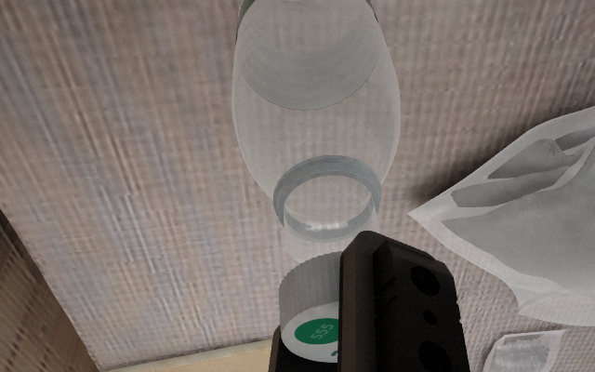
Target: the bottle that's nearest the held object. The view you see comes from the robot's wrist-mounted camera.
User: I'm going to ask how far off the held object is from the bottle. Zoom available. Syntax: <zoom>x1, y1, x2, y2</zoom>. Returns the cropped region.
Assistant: <zoom>220, 140, 420, 340</zoom>
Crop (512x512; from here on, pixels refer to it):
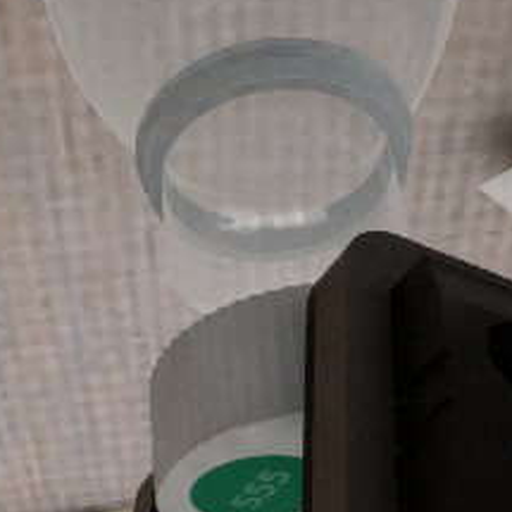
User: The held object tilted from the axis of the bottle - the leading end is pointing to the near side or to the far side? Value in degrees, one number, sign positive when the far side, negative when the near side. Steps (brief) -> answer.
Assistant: If it were straight, the held object would be seen about 55° from end-on
It's seen about 59° from end-on
Its rear end leans 59 - 55 = 4° to the far side, so its leading end points to the near side
So: -4
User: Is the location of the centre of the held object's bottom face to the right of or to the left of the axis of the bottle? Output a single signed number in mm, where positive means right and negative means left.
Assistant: +0.4
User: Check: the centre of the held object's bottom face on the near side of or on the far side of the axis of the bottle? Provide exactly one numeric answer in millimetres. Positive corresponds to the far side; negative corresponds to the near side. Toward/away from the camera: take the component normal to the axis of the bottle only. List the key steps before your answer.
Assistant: Leading end at (311, 374), bottle at (287, 254)
Gap along the axis ≈ 17.1 mm
Pushed straight on, it lands at (289, 238)
Its miss has a component of 15.2 px to the near side
Scale that way ≈ 6.2 px/mm
Offset = 15.2 / 6.2 = 2.5 mm
So: -2.5
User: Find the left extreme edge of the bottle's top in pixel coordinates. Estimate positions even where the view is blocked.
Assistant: (165, 273)
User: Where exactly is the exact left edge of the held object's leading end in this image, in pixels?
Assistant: (150, 397)
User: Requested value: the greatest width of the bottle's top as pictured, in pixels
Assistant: 248 px
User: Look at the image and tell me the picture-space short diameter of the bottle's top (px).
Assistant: 160 px
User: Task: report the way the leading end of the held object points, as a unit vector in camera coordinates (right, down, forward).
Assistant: [-0.08, -0.74, 0.67]
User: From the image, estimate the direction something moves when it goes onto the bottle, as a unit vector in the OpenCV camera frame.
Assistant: [-0.07, -0.68, 0.73]
